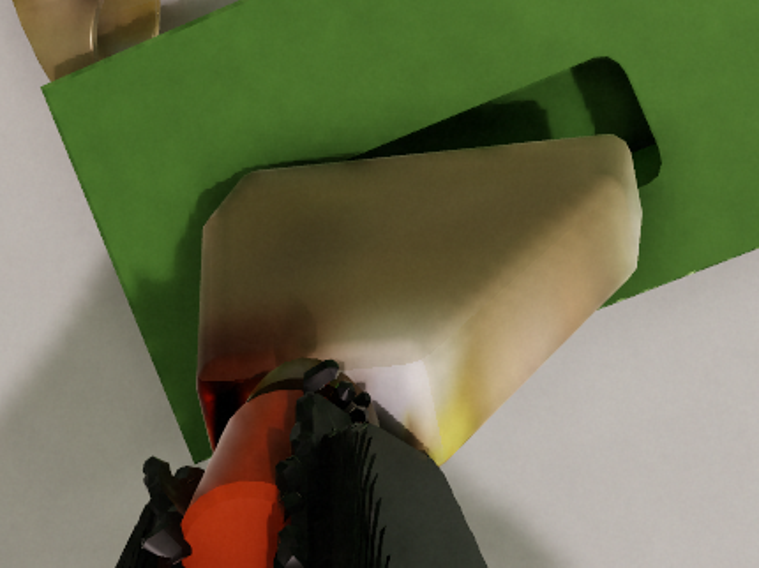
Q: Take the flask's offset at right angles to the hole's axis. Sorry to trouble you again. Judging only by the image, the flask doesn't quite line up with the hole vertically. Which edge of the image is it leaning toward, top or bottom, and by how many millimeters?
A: Top, 0.6 mm
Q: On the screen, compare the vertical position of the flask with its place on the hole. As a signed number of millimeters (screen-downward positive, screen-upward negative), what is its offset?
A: -0.6 mm
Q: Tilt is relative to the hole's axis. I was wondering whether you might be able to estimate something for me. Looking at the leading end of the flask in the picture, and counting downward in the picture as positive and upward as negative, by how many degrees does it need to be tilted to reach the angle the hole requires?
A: +12°
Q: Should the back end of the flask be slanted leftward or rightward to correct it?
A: It should be slanted rightward.
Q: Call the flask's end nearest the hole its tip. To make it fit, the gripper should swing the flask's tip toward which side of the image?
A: Left
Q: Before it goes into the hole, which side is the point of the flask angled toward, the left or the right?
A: It's angled toward the right.
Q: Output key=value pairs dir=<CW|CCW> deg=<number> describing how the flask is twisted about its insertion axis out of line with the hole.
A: dir=CW deg=14
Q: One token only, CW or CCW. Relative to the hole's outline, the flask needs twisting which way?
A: CCW
